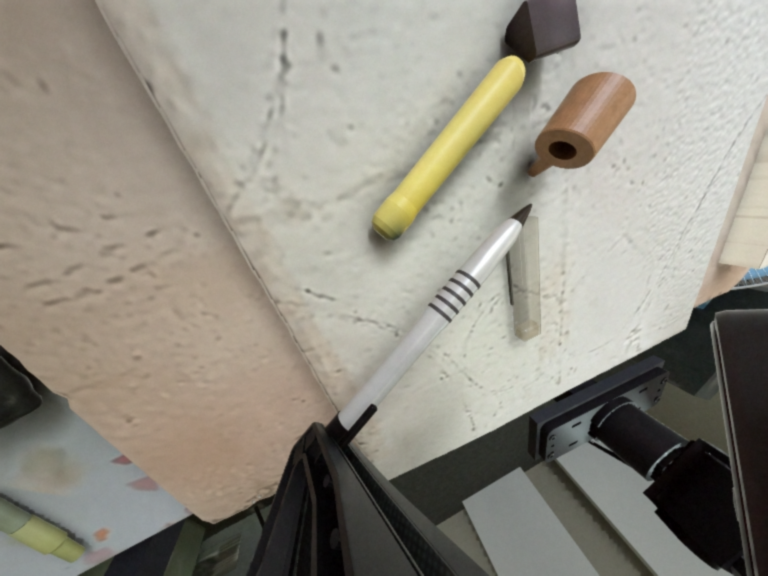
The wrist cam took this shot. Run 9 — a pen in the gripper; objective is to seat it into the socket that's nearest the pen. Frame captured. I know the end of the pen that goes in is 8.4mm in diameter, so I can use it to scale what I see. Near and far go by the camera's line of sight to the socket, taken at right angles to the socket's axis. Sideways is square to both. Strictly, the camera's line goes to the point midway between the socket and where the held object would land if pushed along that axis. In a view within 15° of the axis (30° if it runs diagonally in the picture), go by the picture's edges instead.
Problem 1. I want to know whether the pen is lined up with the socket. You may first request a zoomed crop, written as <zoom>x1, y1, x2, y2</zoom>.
<zoom>470, 90, 670, 290</zoom>
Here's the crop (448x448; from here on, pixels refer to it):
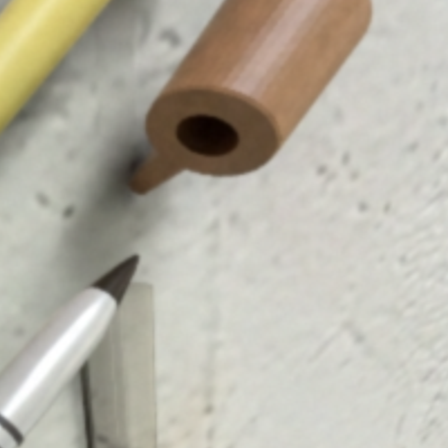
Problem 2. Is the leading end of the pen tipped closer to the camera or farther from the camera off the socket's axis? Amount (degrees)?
farther, 11.0°
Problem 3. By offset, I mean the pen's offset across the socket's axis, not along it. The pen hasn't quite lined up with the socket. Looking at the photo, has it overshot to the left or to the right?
It has overshot to the right.
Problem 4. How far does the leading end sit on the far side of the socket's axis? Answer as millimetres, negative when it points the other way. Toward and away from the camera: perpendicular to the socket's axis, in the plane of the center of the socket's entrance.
-3
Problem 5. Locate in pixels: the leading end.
(137, 255)
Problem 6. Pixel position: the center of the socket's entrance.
(206, 136)
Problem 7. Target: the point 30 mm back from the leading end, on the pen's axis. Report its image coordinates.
(21, 393)
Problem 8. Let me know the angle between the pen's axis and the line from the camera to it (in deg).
56.0°
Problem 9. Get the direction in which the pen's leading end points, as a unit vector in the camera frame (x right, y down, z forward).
[0.65, -0.76, 0.00]
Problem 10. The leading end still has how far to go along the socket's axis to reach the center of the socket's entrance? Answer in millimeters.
23 mm
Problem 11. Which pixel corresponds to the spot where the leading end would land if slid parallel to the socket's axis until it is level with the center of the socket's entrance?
(228, 130)
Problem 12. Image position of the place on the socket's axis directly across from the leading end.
(120, 256)
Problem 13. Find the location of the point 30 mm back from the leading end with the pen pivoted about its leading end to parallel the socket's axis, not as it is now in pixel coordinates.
(28, 406)
